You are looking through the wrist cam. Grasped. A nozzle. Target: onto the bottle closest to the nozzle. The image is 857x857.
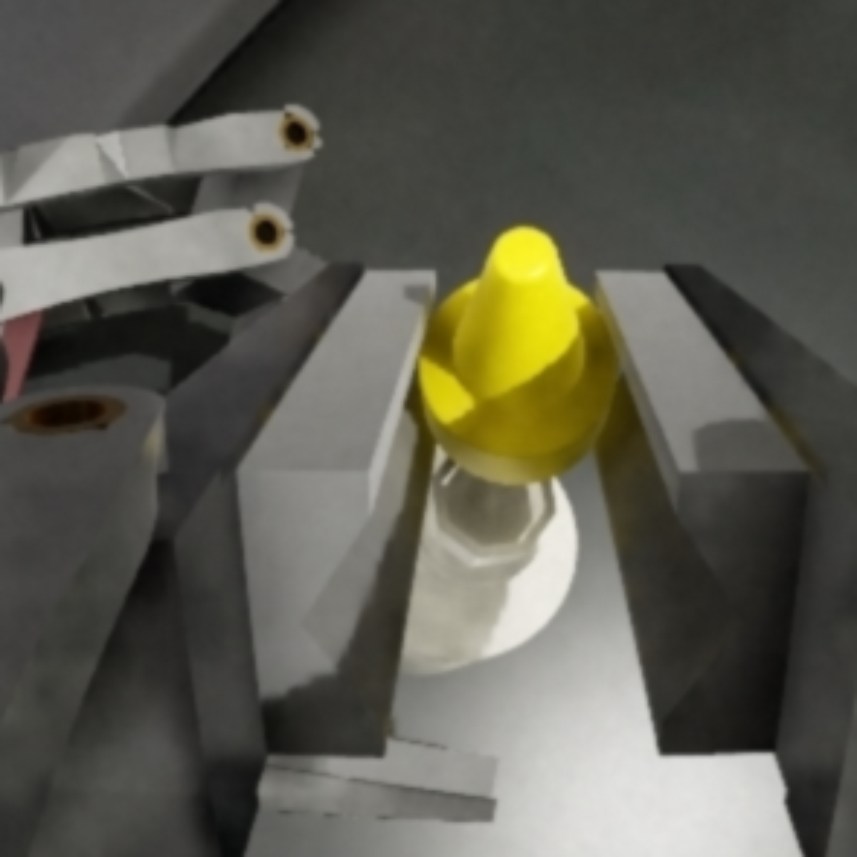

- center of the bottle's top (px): x=494, y=495
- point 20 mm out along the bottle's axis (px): x=521, y=459
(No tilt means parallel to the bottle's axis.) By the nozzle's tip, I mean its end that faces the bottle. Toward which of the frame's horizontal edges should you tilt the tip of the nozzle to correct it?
Toward the top edge
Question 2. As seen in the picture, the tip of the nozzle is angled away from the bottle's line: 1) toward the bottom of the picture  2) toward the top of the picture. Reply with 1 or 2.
1
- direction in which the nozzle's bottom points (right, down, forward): [-0.03, 0.32, 0.95]
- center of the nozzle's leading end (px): x=516, y=398
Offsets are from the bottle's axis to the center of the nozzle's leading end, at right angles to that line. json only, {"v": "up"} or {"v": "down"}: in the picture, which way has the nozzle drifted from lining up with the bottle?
{"v": "up"}
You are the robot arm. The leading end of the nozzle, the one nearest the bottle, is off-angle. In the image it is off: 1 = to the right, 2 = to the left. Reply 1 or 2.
1
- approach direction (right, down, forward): [-0.17, 0.24, 0.96]
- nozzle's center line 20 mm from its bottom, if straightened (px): x=550, y=340
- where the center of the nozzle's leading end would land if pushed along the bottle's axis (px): x=497, y=429
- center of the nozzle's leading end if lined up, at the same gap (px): x=512, y=471
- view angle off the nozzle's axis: 20 degrees
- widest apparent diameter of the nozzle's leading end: 184 px
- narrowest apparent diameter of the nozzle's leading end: 172 px
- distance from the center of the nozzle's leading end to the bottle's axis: 8.1 mm
